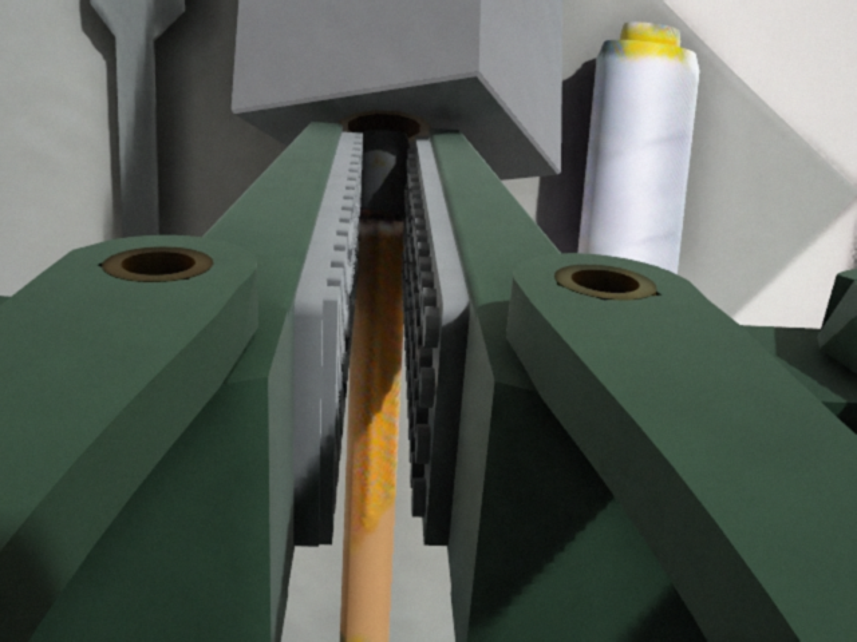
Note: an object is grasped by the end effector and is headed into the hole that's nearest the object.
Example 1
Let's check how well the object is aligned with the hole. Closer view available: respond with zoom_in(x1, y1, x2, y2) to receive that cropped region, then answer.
zoom_in(230, 50, 480, 300)
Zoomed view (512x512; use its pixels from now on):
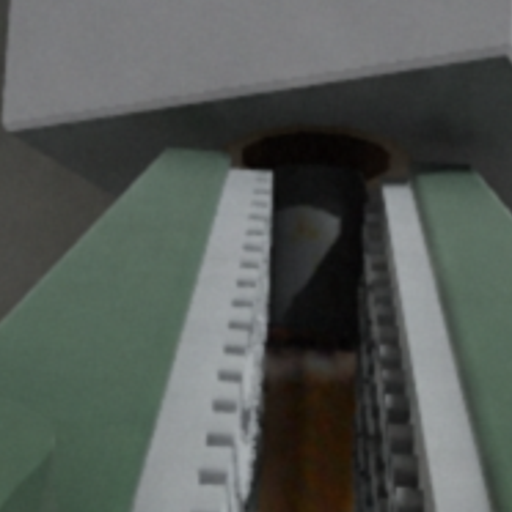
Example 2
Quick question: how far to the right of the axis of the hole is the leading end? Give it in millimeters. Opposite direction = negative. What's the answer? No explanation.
0.2
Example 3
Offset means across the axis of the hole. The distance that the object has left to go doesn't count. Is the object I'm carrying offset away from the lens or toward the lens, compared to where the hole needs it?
It's offset toward the lens.
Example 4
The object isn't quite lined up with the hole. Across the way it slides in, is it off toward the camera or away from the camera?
toward
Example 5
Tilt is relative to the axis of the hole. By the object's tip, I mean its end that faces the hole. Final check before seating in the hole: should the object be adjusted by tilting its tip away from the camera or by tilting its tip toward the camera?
It should be adjusted by tilting its tip 17° away from the camera.
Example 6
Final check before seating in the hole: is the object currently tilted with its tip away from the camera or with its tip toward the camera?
It is tilted with its tip 17° toward the camera.
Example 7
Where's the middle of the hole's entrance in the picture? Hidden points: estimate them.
(317, 160)
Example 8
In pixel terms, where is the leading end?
(318, 168)
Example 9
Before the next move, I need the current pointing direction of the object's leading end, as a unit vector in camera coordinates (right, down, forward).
[0.05, -0.99, -0.15]
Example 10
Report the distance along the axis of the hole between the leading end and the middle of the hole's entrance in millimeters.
1.3 mm
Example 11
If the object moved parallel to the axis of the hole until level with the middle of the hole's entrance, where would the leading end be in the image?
(319, 151)
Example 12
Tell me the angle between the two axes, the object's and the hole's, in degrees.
17 degrees
